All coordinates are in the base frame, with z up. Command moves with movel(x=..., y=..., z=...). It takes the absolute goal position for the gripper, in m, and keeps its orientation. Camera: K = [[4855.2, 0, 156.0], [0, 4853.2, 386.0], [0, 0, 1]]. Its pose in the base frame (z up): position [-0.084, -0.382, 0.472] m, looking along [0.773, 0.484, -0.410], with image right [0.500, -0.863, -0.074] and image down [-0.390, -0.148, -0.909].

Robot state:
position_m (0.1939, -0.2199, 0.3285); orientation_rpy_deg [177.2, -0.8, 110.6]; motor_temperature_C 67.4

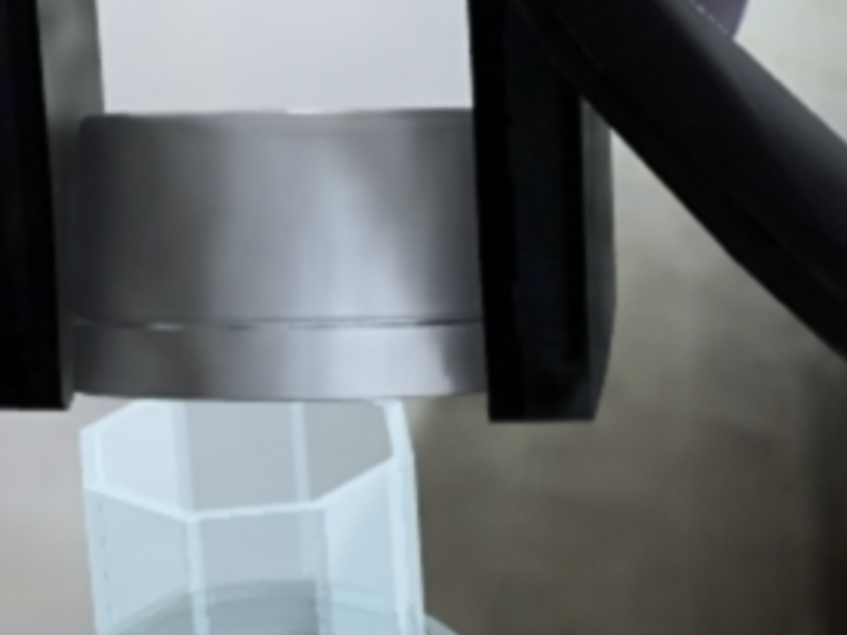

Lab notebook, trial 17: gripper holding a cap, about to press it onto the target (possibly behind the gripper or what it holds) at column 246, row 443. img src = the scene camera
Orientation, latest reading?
[177.2, -0.8, 110.6]

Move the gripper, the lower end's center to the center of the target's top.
movel(x=0.1955, y=-0.2152, z=0.3227)
